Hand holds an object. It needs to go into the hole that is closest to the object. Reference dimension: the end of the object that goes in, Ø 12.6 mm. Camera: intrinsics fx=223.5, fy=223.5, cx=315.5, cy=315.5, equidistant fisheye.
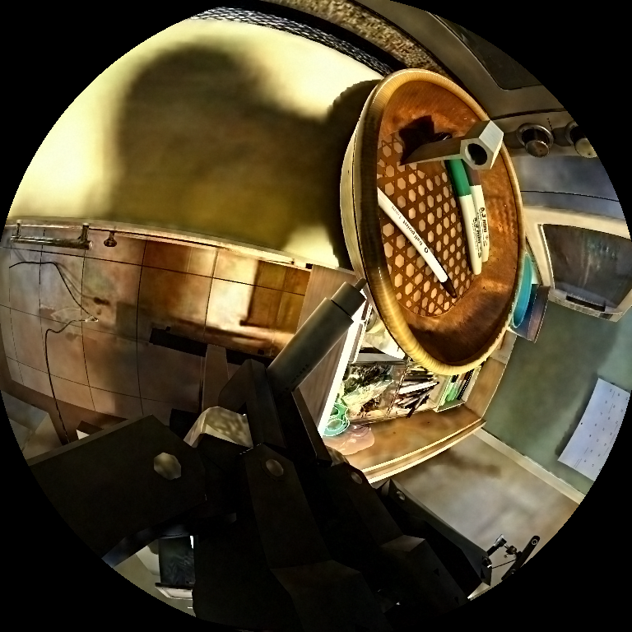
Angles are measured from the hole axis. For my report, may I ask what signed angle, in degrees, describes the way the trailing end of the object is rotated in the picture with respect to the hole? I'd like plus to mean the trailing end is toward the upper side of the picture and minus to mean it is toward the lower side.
-4.7°

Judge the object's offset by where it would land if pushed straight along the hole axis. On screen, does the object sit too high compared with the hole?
Yes

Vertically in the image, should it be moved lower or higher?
Lower

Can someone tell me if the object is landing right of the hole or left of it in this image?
It's landing left of it.

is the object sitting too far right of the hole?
no

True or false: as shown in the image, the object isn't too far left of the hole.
False
